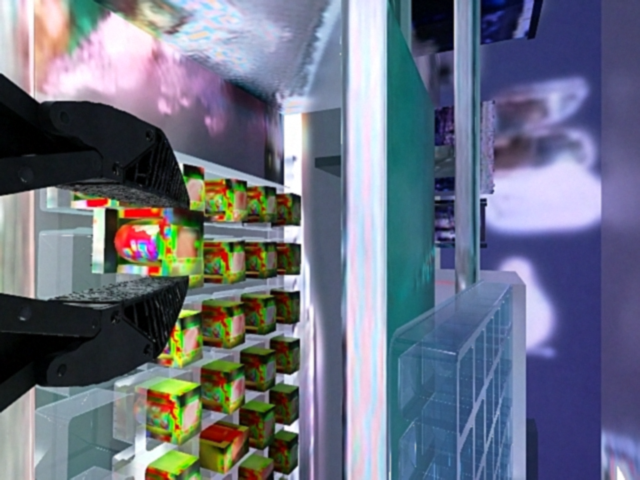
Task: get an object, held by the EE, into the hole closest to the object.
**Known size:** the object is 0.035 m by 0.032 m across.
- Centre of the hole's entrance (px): x=108, y=265
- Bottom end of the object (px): x=118, y=241
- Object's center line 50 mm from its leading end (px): x=185, y=242
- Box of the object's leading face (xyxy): [90, 215, 143, 265]
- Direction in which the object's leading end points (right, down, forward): [-0.89, -0.01, 0.46]
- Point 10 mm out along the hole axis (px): x=121, y=265
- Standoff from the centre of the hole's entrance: 10 mm
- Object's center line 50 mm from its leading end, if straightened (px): x=190, y=241

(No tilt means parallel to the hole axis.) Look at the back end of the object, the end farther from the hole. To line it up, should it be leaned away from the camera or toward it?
Away

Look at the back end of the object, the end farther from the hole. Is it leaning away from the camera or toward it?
Toward it

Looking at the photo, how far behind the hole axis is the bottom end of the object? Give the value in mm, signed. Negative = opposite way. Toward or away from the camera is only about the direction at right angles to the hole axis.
-2

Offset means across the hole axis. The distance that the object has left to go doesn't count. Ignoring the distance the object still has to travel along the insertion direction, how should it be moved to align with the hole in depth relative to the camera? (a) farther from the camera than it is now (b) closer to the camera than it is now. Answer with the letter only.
a

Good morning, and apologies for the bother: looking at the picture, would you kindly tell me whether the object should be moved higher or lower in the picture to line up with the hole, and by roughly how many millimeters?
Lower, by 13 mm
